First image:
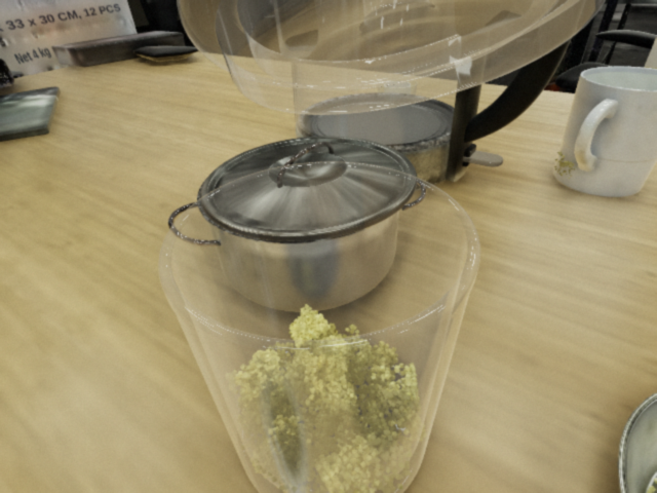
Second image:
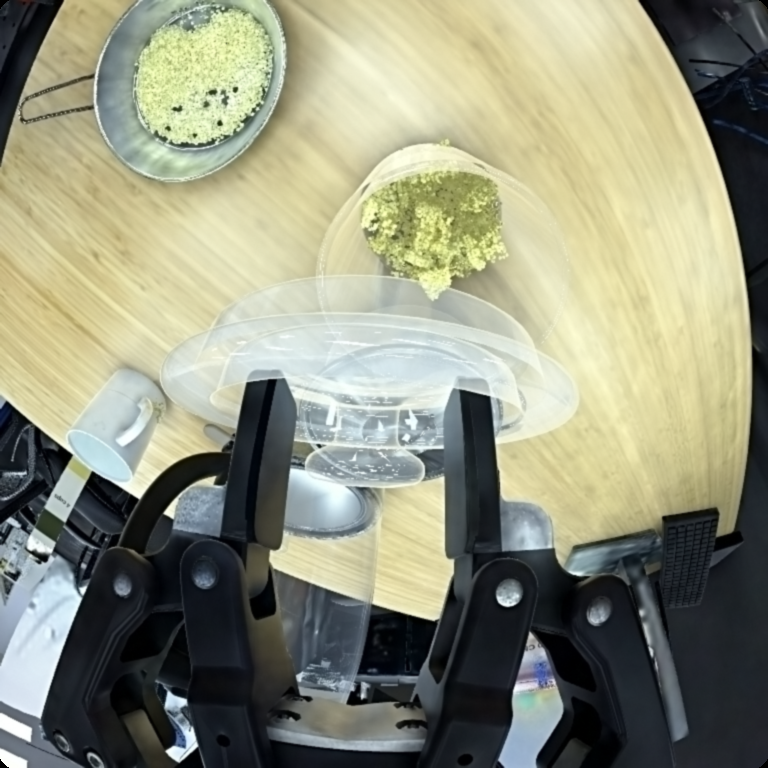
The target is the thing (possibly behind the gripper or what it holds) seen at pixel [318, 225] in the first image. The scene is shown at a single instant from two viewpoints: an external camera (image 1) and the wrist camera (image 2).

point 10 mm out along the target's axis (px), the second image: (449, 308)

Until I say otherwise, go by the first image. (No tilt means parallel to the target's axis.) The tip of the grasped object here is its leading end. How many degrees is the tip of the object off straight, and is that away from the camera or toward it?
30.6°, toward the camera

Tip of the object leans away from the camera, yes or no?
No
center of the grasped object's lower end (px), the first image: (403, 69)
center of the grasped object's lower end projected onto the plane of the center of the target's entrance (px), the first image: (393, 217)

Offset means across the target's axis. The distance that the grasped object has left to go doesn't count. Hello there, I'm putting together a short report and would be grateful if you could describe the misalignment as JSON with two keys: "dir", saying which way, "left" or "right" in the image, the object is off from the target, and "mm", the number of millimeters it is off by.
{"dir": "right", "mm": 21.0}

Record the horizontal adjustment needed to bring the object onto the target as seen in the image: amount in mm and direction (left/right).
21.0 mm left
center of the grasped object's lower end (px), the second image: (371, 359)
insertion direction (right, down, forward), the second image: [0.06, -0.66, 0.75]
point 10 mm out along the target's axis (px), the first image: (316, 193)

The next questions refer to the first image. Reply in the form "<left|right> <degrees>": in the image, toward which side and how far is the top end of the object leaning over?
left 8.3
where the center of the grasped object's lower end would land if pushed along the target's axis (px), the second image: (381, 285)
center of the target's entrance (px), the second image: (446, 293)

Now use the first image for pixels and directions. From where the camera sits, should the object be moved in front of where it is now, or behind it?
in front

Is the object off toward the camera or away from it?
away
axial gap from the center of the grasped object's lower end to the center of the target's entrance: 39.2 mm
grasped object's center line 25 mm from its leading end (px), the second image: (365, 465)
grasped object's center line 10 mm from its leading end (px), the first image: (397, 22)

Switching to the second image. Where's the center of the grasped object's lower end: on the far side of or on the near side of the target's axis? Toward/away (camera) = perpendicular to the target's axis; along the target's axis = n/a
near side

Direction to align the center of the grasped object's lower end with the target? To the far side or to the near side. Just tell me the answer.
far side
